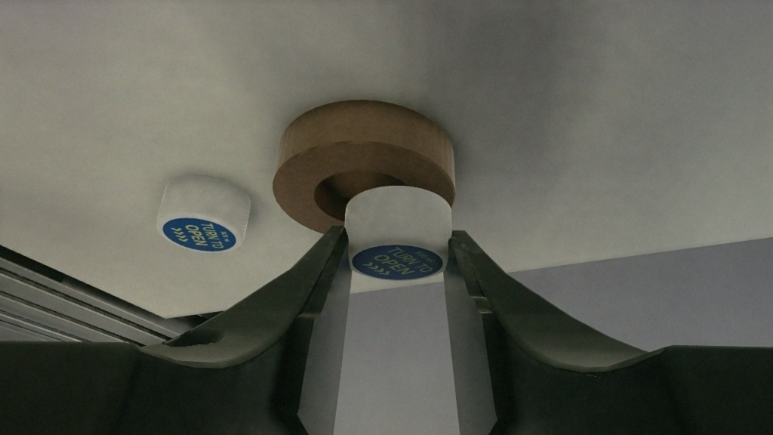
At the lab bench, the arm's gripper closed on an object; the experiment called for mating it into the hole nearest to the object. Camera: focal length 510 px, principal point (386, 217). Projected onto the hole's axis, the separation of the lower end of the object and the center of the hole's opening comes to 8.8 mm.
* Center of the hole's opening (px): (364, 199)
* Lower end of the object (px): (398, 212)
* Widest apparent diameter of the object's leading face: 105 px
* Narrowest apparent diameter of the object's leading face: 50 px
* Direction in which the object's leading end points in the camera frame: [0.03, -0.89, 0.46]
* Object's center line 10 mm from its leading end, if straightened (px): (397, 243)
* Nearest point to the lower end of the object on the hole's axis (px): (362, 224)
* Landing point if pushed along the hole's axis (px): (398, 187)
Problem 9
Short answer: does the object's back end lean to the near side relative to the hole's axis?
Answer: No
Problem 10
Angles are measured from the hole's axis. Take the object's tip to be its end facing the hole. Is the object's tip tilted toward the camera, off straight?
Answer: Yes.
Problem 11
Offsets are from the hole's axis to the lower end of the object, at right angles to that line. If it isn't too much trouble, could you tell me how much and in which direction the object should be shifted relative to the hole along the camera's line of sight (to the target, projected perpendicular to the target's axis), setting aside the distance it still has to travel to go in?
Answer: 7.8 mm away from the camera
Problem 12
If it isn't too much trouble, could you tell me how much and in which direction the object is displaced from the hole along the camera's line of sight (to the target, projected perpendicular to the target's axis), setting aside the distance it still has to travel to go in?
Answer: 7.8 mm toward the camera
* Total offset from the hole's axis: 12.9 mm
